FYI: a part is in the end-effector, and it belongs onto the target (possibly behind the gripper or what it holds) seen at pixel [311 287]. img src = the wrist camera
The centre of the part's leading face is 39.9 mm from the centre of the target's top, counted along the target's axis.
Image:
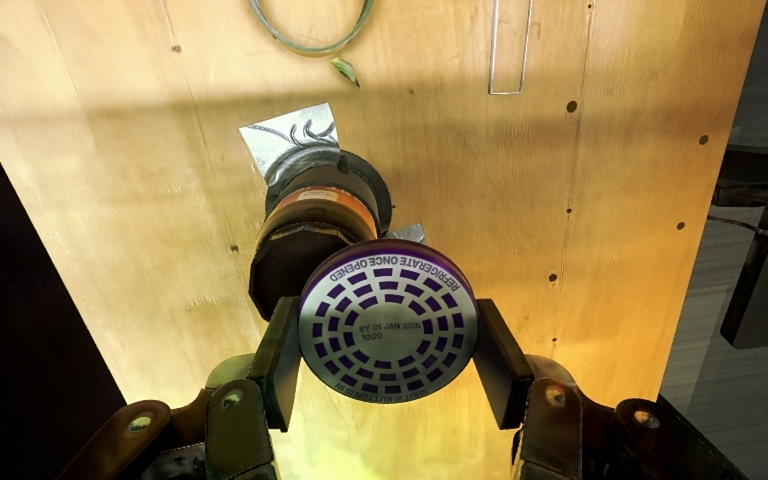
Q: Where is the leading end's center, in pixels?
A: (387, 320)
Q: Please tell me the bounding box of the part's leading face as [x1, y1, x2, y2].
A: [298, 237, 475, 388]
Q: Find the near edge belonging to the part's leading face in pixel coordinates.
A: (394, 237)
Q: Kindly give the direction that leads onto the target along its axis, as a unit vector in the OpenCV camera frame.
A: [-0.09, -0.36, 0.93]
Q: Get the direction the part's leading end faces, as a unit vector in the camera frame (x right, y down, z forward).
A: [-0.02, -0.37, 0.93]
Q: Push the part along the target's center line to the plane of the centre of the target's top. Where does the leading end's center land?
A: (379, 272)
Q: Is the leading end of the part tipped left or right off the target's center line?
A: right
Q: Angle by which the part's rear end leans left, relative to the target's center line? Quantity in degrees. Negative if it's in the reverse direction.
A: 4.2
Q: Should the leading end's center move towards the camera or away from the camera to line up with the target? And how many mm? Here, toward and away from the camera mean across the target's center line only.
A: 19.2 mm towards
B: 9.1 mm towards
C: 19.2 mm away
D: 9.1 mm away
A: D
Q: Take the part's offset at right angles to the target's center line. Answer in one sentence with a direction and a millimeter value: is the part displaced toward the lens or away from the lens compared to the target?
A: It is displaced 9.1 mm toward the lens.
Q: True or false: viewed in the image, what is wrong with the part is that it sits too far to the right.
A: True
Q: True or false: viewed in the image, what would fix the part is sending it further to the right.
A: False
